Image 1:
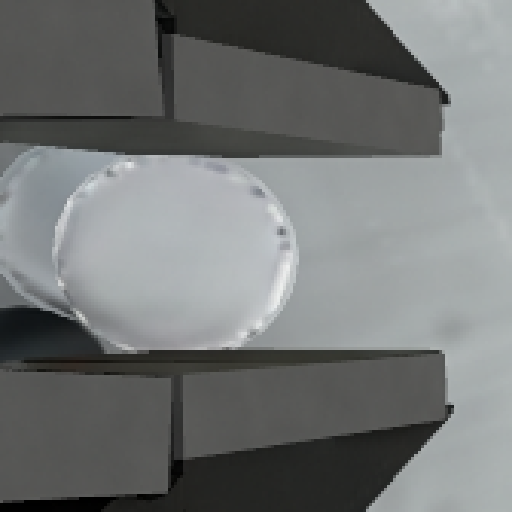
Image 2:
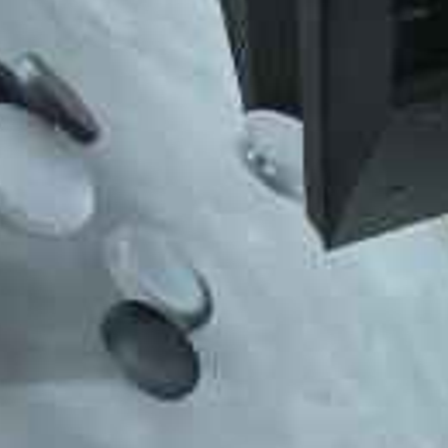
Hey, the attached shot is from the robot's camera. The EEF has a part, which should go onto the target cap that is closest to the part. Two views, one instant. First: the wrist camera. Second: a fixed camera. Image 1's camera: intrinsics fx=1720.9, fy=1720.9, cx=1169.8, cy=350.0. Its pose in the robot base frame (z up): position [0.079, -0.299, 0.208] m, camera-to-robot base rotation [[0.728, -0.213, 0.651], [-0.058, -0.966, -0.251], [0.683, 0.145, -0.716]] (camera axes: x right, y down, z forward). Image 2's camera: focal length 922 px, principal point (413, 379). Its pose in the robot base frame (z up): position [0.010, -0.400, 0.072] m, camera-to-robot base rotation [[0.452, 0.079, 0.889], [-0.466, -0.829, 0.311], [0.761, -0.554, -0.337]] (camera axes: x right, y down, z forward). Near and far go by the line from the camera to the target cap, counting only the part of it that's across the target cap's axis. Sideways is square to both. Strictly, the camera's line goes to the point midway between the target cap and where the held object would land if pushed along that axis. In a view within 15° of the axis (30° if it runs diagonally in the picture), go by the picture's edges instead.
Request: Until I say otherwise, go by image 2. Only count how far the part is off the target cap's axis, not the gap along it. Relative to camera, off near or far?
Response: Far
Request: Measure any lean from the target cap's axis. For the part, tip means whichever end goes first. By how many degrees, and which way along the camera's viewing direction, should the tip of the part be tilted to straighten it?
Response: 10° toward the camera
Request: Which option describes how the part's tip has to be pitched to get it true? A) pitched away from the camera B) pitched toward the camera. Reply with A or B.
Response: B
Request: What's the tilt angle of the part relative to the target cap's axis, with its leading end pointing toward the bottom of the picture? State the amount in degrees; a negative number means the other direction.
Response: 15
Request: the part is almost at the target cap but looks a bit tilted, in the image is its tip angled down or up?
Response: its tip is angled down.
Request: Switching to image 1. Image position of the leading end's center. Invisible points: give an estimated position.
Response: (180, 254)
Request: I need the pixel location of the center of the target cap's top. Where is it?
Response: (102, 229)
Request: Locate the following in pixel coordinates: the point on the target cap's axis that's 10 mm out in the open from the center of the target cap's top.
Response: (126, 238)
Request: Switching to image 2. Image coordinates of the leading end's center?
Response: (293, 166)
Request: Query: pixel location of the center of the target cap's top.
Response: (167, 272)
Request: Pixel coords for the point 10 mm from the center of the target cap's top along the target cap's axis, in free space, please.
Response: (213, 232)
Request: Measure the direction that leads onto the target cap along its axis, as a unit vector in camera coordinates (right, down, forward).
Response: [-0.76, 0.55, 0.34]
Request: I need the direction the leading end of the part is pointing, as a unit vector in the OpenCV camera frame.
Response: [-0.54, 0.65, 0.54]
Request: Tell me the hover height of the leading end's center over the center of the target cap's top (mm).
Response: 25.9 mm
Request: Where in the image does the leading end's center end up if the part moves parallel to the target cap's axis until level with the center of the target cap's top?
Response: (171, 273)
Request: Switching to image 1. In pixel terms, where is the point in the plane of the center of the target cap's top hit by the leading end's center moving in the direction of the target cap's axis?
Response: (111, 228)
